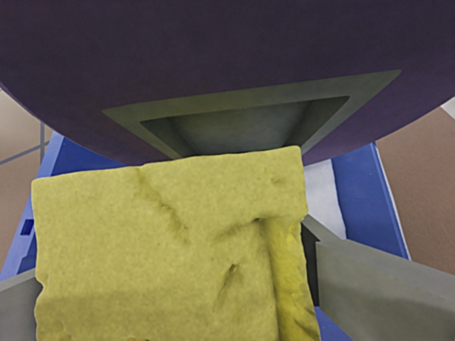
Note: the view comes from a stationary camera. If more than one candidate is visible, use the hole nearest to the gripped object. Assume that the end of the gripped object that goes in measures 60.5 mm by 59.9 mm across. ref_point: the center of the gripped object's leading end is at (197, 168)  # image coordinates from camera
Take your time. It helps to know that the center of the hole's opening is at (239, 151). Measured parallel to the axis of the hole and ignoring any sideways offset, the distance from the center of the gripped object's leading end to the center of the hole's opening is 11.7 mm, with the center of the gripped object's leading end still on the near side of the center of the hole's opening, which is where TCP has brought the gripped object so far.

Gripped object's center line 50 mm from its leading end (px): (210, 287)
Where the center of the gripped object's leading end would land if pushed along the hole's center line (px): (197, 143)

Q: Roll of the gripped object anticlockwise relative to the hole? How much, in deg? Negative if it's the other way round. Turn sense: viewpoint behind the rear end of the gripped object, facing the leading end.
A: -2

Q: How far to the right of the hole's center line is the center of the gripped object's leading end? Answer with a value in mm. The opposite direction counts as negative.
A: -20.8

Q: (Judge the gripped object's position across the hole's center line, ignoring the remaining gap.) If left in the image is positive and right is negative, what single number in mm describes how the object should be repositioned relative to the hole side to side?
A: -20.8 mm

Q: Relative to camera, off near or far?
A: Near

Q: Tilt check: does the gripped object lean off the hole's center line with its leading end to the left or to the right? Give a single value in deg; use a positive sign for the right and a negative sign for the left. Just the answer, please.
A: -4

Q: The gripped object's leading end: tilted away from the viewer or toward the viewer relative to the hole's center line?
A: Toward

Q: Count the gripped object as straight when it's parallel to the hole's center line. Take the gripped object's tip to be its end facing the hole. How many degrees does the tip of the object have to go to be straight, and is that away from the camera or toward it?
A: 12°, away from the camera
